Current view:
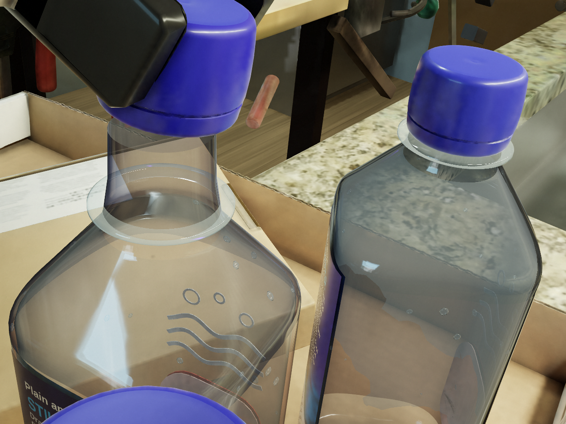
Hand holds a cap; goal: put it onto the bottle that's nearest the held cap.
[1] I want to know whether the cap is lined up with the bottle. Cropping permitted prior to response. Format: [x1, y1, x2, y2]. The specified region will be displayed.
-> [10, 0, 290, 280]
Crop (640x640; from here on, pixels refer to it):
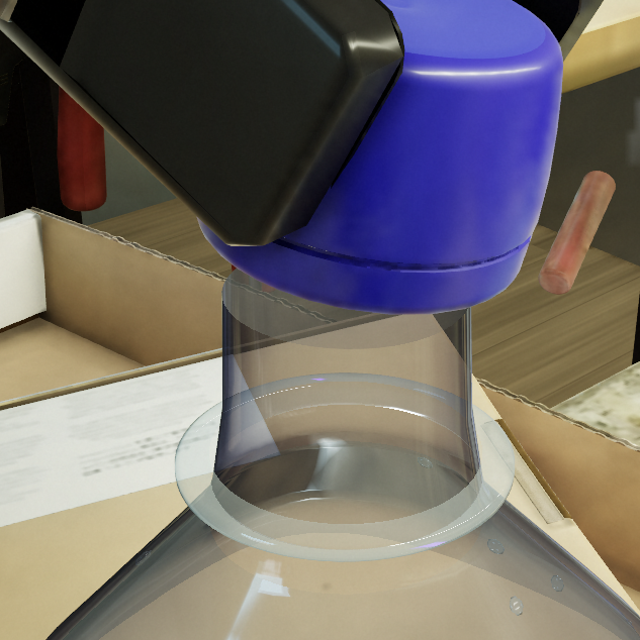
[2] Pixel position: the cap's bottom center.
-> [361, 240]
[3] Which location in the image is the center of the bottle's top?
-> [347, 289]
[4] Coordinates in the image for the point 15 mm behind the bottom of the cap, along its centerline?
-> [385, 81]
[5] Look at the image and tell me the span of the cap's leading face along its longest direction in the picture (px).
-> 329
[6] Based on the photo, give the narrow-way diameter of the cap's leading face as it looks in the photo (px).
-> 136
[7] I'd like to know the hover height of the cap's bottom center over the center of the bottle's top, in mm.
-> 5.6
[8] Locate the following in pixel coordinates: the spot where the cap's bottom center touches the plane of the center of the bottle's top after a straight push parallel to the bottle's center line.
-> [361, 295]
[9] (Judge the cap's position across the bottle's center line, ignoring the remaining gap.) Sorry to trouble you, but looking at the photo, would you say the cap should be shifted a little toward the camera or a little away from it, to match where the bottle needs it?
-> away
